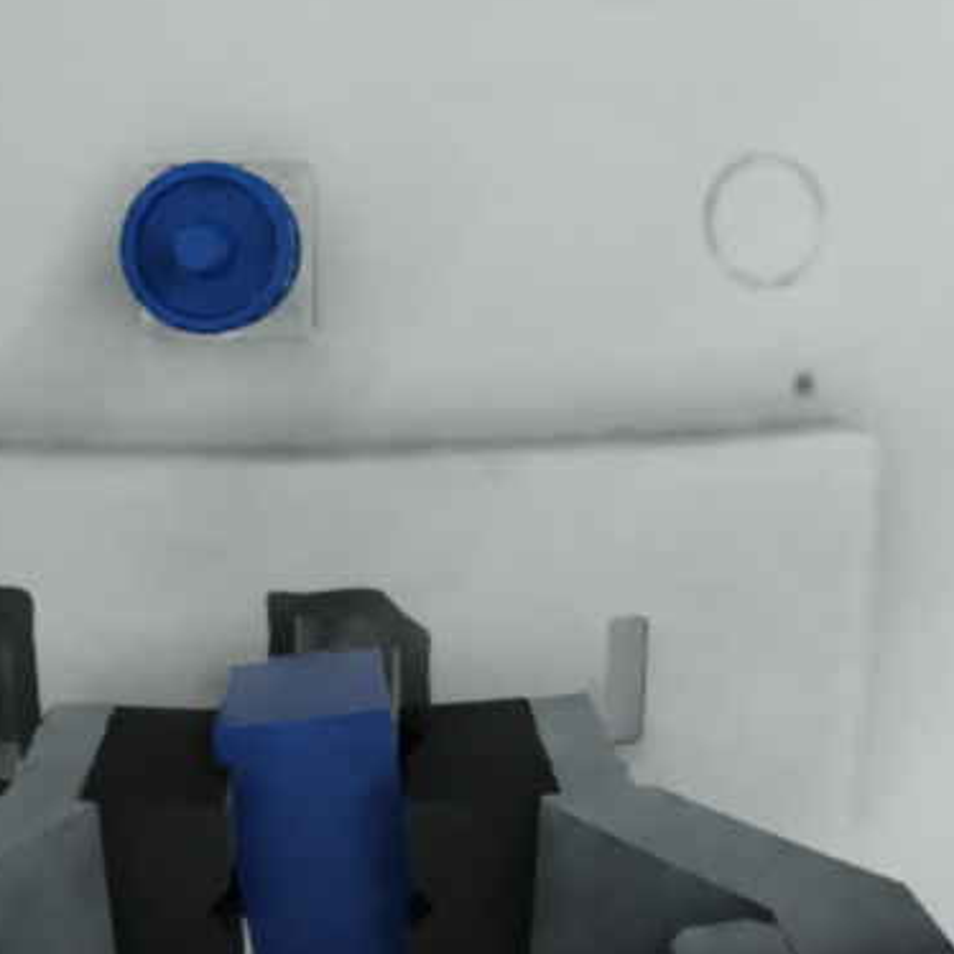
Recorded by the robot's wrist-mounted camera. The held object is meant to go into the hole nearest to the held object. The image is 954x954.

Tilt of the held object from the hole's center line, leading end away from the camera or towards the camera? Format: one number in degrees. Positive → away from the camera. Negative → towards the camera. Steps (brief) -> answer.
If it were straight, the held object would be seen about 24° from end-on
It's seen about 19° from end-on
Its tail end leans 24 - 19 = 5° towards the camera, so its leading end points away from the camera
Final answer: 5
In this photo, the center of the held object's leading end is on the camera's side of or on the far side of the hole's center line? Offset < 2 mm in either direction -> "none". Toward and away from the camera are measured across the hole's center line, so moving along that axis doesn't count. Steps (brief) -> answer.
Leading end at (323, 737), hole at (348, 704)
Gap along the axis ≈ 8.6 mm
Pushed straight in, it lands at (323, 703)
Its miss has a component of 2.1 px towards the camera
Scale that way ≈ 9.19 px/mm
Offset = 2.1 / 9.19 = 0.2 mm
Final answer: none
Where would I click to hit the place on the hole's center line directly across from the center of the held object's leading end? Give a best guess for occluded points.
(351, 739)
